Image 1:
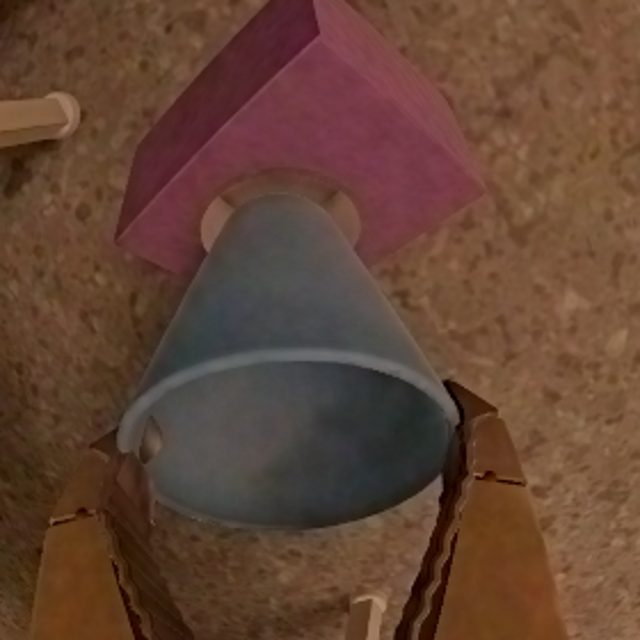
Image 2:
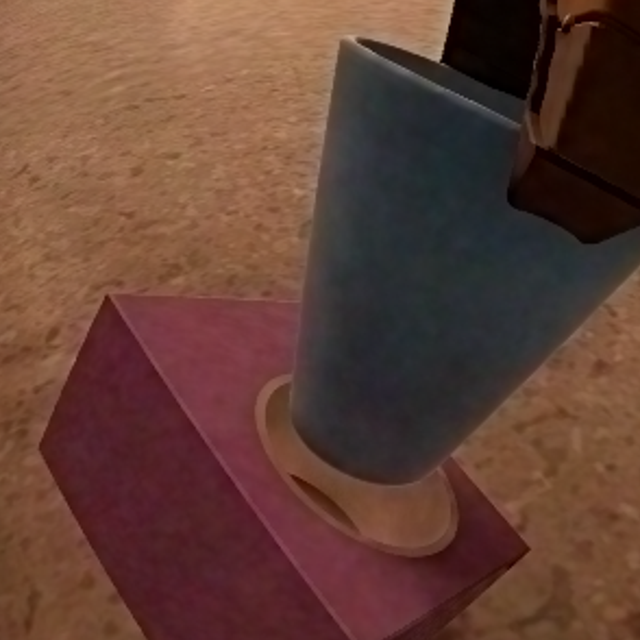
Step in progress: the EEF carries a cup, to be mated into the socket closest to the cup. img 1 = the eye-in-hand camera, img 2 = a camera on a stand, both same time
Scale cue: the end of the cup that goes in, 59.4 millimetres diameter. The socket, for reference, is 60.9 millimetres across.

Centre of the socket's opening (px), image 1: (280, 234)
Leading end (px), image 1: (278, 239)
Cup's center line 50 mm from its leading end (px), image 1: (283, 339)
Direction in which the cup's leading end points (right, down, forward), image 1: [-0.05, -0.67, 0.74]
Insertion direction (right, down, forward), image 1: [-0.05, -0.81, 0.58]
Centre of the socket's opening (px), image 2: (362, 458)
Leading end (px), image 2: (362, 435)
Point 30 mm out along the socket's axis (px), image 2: (427, 380)
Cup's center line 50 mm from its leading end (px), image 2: (441, 273)
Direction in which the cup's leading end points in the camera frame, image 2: [-0.40, 0.76, 0.51]
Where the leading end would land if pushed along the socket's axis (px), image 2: (348, 452)
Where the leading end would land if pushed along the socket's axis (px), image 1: (278, 226)
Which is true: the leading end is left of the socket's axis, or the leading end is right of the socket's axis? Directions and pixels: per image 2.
Left
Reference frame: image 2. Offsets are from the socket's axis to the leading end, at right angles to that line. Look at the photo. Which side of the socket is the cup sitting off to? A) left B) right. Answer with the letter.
A
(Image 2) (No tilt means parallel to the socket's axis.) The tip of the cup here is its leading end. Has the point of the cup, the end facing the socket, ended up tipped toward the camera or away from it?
Away from it
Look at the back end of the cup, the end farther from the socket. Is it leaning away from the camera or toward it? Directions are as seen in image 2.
Toward it
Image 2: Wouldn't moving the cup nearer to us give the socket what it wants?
No
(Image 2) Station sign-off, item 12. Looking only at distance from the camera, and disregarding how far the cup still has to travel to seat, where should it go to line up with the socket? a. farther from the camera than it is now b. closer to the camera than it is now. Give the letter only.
a
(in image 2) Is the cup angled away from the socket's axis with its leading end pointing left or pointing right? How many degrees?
Right, 11°
